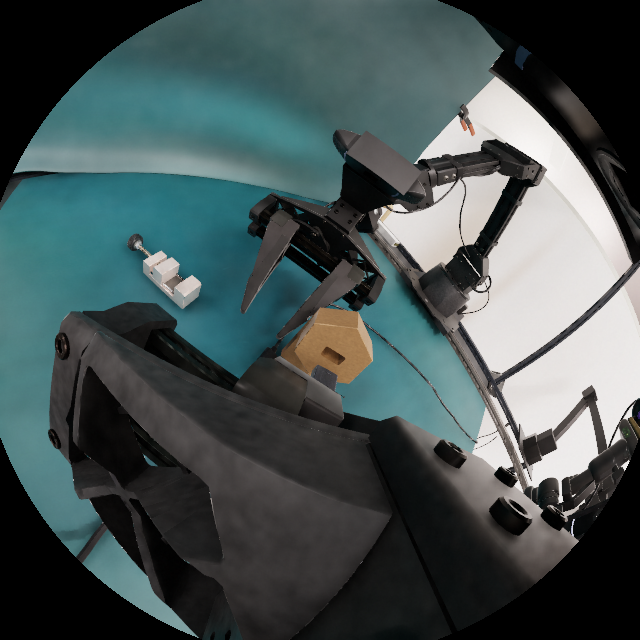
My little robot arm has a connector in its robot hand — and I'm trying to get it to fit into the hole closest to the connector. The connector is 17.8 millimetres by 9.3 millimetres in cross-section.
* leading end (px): (325, 372)

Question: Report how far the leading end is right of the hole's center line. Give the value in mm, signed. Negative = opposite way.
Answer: -3.3

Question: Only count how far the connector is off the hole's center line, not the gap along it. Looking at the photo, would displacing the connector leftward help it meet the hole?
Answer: No
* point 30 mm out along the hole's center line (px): (328, 381)
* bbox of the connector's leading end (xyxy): [311, 363, 338, 381]

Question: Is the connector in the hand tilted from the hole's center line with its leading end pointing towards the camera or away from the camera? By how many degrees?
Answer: 6° towards

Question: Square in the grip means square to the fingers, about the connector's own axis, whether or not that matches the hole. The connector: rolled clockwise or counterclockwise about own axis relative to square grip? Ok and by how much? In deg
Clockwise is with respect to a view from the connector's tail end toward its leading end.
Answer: 2° clockwise

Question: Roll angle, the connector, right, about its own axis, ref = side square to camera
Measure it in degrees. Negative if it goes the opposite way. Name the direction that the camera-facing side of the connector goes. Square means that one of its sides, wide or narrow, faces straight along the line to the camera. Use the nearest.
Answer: 21
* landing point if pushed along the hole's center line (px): (328, 355)

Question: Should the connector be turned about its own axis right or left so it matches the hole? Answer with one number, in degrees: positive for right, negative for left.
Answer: 2

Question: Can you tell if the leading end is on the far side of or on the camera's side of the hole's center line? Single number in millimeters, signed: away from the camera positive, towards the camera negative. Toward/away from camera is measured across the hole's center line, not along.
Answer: -0.2
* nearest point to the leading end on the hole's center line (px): (329, 373)
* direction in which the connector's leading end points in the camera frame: [0.20, -0.54, 0.81]
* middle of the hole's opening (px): (332, 356)
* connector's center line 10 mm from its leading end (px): (322, 383)
